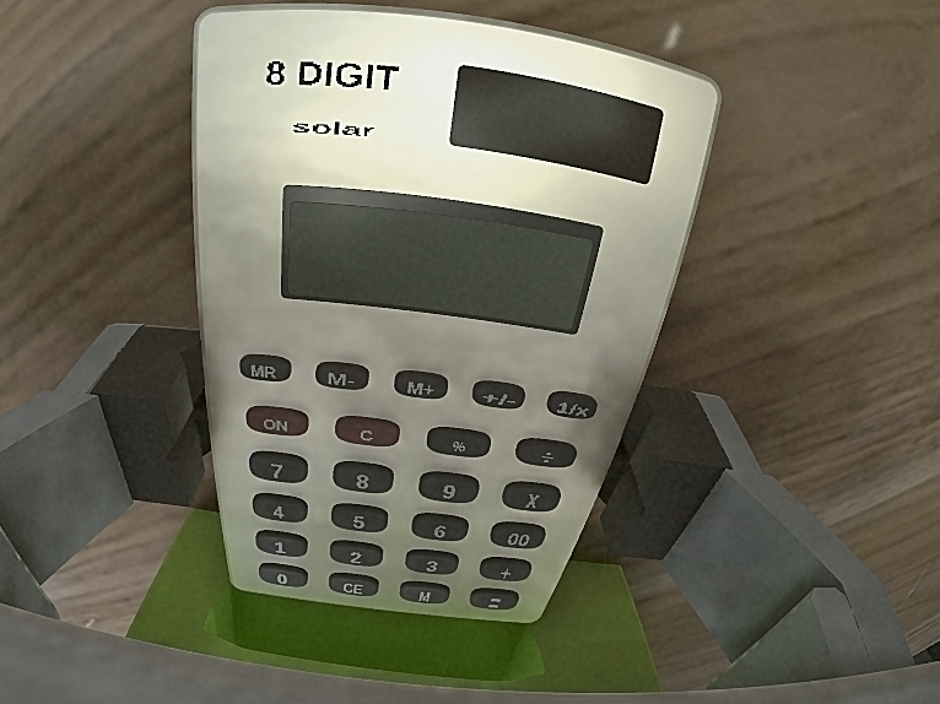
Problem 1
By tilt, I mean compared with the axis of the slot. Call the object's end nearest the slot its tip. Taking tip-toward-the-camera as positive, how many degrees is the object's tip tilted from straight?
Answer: -5 degrees

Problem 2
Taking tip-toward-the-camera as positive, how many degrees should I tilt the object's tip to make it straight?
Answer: 5 degrees

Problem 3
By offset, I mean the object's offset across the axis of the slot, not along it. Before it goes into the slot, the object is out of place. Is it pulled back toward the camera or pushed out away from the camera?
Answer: Pushed out
